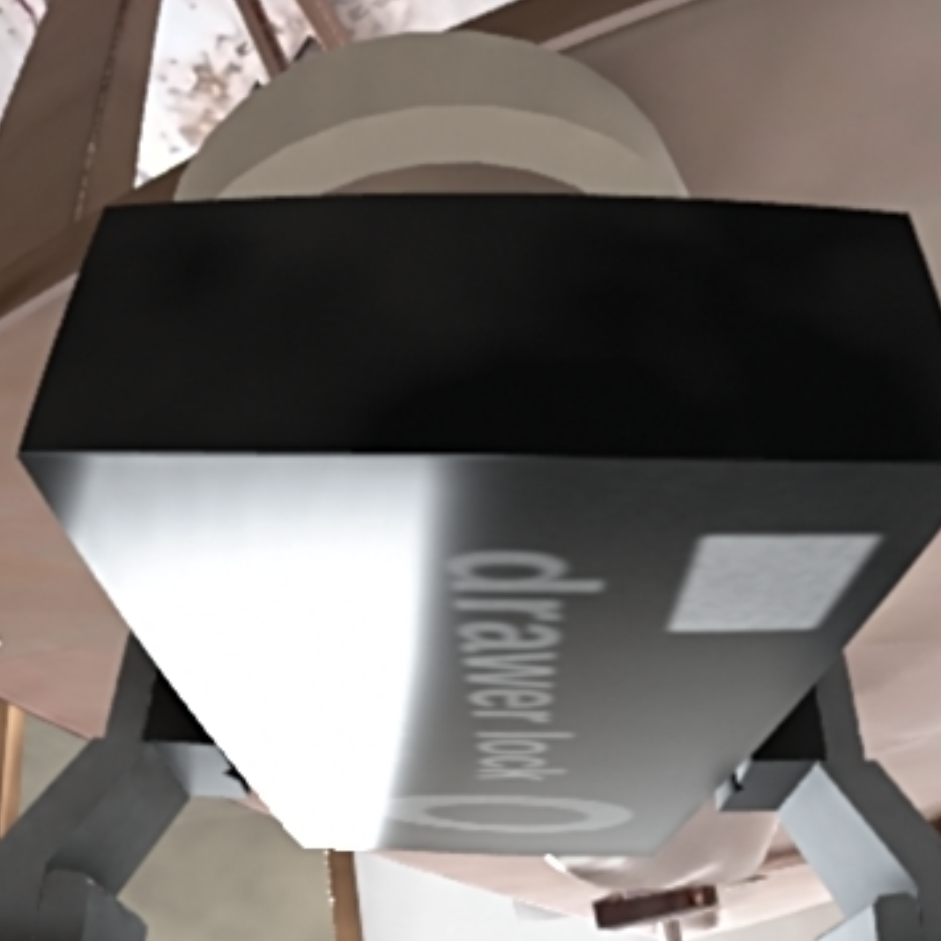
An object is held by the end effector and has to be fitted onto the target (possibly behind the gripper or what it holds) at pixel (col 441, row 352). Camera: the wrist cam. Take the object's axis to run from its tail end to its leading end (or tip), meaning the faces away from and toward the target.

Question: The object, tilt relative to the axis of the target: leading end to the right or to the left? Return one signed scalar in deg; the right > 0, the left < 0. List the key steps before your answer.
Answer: Leading end at [471, 630]
10 mm back along its center line: [469, 704]
If it were straight, that would be at [482, 701]
The difference has a component of 13.1 px to the left
At about 8.04 px/mm, that's 13.1 / 8.04 = 1.6 mm
Its tail end leans asin(1.6 / 10) = 9° that way, so its leading end points to the right
Answer: 9
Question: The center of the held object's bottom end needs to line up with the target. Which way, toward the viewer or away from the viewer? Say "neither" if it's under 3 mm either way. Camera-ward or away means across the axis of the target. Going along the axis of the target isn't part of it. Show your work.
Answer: Leading end at [471, 630], target at [441, 352]
Gap along the axis ≈ 49.8 mm
Pushed straight on, it lands at [431, 350]
Its miss has a component of 3.7 px toward the viewer
Scale that way ≈ 4.3 px/mm
Offset = 3.7 / 4.3 = 0.9 mm
Answer: neither
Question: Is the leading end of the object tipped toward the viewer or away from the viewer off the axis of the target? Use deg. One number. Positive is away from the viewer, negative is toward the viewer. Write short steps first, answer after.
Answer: If it were straight, the object would be seen about 64° from end-on
It's seen about 69° from end-on
Its tail end leans 69 - 64 = 5° away from the viewer, so its leading end points toward the viewer
Answer: -5
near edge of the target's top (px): [409, 106]
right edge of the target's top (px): [718, 317]
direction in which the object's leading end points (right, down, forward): [0.01, -0.86, 0.52]
